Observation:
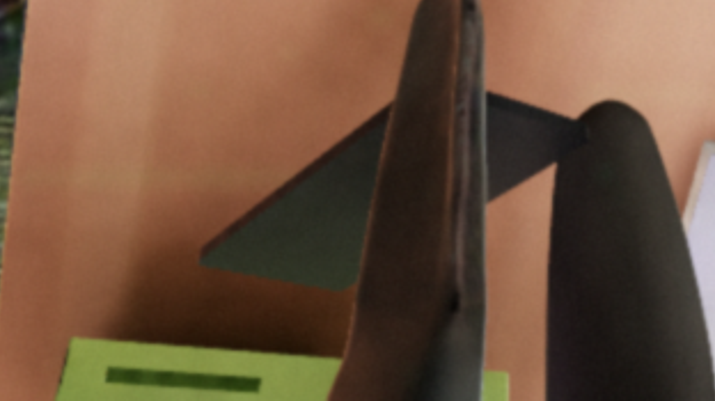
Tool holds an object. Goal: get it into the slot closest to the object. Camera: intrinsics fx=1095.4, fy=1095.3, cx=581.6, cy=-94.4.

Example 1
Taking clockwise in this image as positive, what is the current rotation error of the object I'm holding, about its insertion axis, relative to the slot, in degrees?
-2°

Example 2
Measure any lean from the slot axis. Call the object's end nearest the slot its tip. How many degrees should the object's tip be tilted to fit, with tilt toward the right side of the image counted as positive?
17°

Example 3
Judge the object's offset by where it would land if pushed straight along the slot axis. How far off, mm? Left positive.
-6.8 mm

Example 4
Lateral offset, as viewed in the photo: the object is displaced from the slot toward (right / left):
Right

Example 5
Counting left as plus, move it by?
6.8 mm

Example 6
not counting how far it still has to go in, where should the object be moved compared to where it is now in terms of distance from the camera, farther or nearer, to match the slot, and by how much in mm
nearer, 8.0 mm

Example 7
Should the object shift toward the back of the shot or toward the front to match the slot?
Toward the front

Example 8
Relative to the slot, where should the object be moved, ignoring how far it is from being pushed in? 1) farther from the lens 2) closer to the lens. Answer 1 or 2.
2
